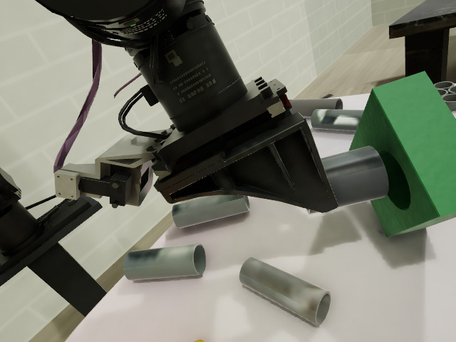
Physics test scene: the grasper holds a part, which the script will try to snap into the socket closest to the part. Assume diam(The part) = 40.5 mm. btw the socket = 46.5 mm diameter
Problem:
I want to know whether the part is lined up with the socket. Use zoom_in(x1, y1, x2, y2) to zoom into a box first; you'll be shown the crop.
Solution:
zoom_in(310, 130, 450, 270)
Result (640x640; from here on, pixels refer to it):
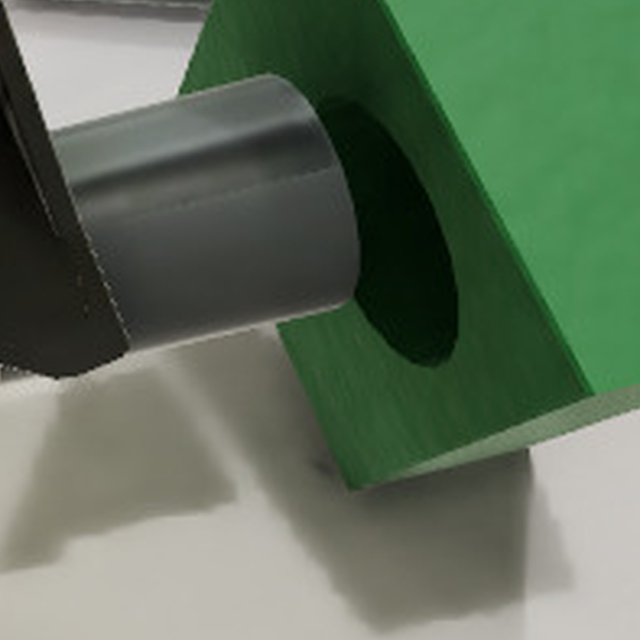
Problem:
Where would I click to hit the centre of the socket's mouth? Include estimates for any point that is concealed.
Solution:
(375, 230)
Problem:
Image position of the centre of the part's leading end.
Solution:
(297, 190)
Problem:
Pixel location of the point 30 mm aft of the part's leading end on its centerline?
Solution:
(118, 234)
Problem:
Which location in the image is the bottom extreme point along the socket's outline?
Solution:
(429, 369)
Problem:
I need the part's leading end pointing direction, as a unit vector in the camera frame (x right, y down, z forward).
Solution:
[0.96, -0.25, -0.13]
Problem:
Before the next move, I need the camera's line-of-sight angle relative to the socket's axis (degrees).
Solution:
70°
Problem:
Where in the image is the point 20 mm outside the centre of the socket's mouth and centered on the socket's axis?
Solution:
(252, 265)
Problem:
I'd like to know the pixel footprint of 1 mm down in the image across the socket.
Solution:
6.2
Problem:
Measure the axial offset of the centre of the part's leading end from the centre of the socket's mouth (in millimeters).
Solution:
9 mm
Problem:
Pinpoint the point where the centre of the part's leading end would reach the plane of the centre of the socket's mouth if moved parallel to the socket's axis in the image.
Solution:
(349, 175)
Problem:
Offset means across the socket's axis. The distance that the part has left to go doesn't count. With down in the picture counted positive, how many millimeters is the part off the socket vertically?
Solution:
-10 mm
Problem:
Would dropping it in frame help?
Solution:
Yes
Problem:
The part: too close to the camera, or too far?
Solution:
Too far
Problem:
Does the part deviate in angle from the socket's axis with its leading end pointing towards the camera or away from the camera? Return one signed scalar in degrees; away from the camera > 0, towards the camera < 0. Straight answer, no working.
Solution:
2
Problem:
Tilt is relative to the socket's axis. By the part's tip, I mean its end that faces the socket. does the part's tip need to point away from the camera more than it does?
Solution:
no
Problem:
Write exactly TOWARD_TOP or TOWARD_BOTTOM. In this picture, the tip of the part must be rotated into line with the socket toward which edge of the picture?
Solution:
TOWARD_TOP
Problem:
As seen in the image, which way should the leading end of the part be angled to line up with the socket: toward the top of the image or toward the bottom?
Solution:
top
